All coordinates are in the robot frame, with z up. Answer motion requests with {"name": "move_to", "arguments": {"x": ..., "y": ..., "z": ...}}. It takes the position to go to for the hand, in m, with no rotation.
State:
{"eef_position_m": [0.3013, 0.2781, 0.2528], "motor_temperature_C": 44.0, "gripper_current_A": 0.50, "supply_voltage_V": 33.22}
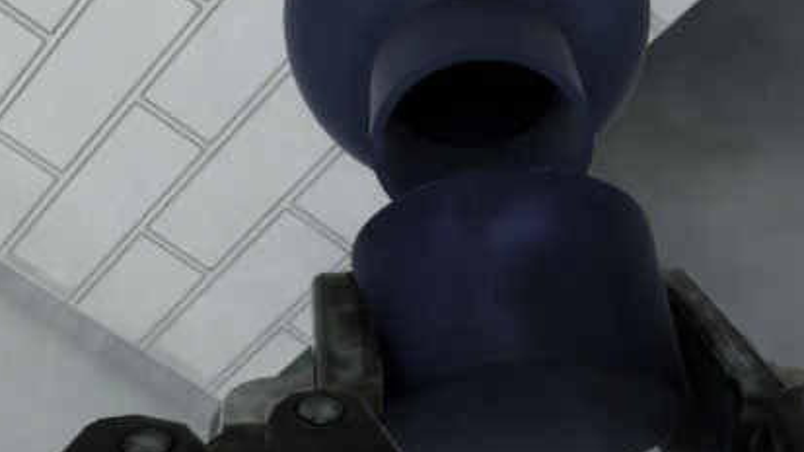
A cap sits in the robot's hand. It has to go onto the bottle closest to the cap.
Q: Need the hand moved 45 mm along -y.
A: {"name": "move_to", "arguments": {"x": 0.3013, "y": 0.2331, "z": 0.2528}}
